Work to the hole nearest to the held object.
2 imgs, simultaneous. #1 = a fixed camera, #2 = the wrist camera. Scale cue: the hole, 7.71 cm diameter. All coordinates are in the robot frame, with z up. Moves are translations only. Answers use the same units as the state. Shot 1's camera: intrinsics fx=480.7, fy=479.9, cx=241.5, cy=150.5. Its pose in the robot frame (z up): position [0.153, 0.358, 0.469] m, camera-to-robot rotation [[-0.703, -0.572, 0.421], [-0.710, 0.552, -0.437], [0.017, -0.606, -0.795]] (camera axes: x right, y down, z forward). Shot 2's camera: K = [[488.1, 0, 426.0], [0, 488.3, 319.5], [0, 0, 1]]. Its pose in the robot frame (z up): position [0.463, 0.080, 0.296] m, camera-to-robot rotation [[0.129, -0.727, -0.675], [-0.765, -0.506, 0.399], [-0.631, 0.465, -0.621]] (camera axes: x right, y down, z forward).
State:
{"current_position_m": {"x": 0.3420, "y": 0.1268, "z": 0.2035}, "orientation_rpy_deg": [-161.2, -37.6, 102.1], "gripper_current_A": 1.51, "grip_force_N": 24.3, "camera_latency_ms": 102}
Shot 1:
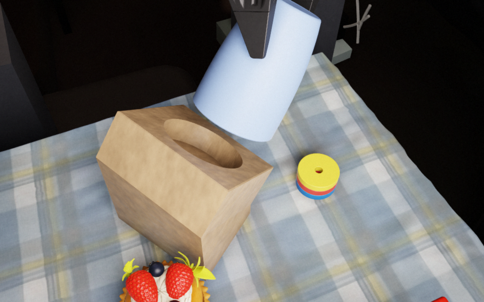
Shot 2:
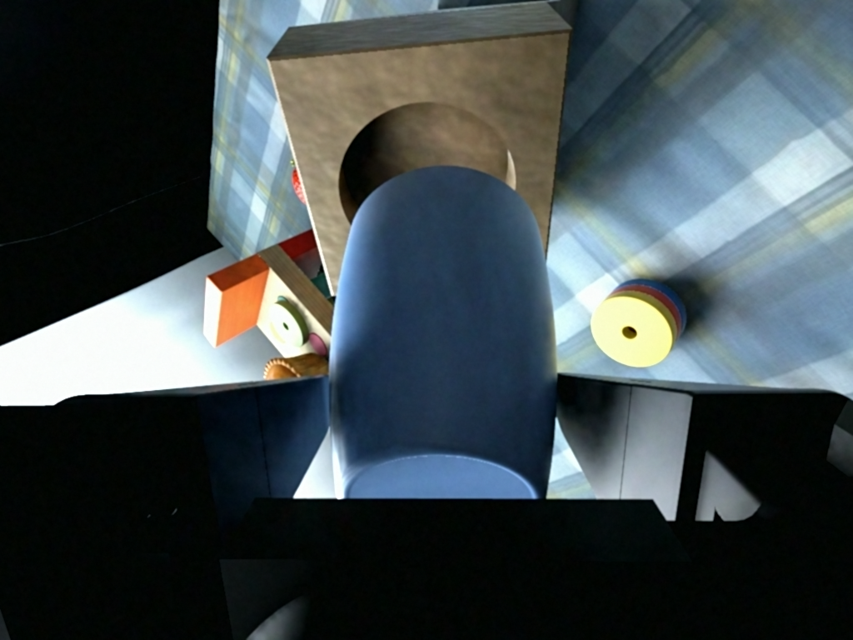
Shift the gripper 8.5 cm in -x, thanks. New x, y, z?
{"x": 0.2570, "y": 0.1268, "z": 0.2035}
